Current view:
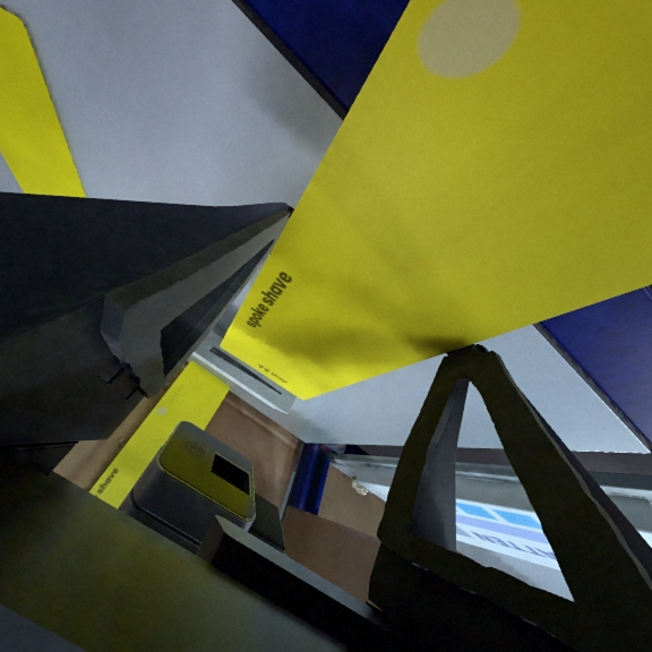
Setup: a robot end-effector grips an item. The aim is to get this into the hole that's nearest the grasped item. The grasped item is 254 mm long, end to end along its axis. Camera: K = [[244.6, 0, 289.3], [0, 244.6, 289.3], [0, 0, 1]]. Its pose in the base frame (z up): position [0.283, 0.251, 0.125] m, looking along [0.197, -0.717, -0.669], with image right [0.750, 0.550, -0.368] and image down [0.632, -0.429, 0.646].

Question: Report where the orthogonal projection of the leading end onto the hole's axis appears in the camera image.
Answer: (263,372)
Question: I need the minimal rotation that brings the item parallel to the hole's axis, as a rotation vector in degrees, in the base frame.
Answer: [12, 2, -8]
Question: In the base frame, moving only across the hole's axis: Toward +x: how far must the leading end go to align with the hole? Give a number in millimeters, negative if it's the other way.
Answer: +0.6
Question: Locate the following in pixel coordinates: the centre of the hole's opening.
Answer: (248,371)
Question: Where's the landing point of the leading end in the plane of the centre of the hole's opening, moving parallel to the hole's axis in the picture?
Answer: (246,372)
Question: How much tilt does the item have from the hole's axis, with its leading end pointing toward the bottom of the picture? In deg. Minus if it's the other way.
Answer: +14
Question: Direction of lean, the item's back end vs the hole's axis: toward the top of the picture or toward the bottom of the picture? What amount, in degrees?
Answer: Up, 14°
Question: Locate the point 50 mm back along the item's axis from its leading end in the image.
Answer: (288,354)
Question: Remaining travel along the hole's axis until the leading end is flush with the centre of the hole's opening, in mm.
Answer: Can't tell exactly at this size: roughly 23 to 48 mm. A closer look would settle it.
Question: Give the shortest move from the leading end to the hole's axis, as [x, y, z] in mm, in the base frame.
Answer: [0.6, 0.4, -1.3]
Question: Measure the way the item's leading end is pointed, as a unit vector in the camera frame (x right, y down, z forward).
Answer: [-0.40, 0.49, 0.77]
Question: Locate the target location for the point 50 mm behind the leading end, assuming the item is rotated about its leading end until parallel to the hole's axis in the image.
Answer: (290,376)
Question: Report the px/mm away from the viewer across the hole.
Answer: 1.1
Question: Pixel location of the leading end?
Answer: (261,373)
